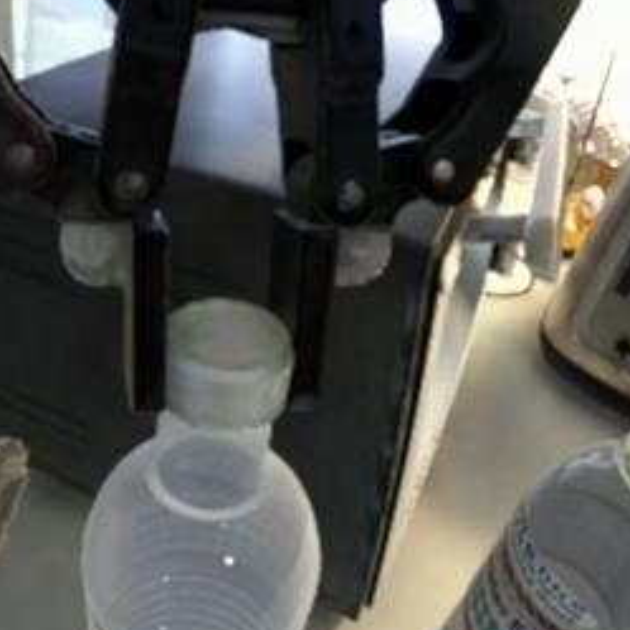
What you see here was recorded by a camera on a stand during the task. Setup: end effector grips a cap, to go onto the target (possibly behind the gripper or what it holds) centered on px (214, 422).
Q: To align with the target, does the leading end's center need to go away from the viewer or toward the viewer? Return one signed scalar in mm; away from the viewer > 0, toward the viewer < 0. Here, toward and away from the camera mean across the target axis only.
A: -3.8

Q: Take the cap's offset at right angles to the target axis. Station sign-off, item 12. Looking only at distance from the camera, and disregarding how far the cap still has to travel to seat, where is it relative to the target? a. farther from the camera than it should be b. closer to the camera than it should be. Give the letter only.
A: a
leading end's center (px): [221, 387]
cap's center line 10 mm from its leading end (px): [226, 349]
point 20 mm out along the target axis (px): [222, 348]
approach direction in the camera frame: [-0.06, 0.71, 0.70]
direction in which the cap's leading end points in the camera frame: [-0.06, 0.72, 0.69]
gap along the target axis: 6.7 mm
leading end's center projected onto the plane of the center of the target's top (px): [219, 411]
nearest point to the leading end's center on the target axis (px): [217, 399]
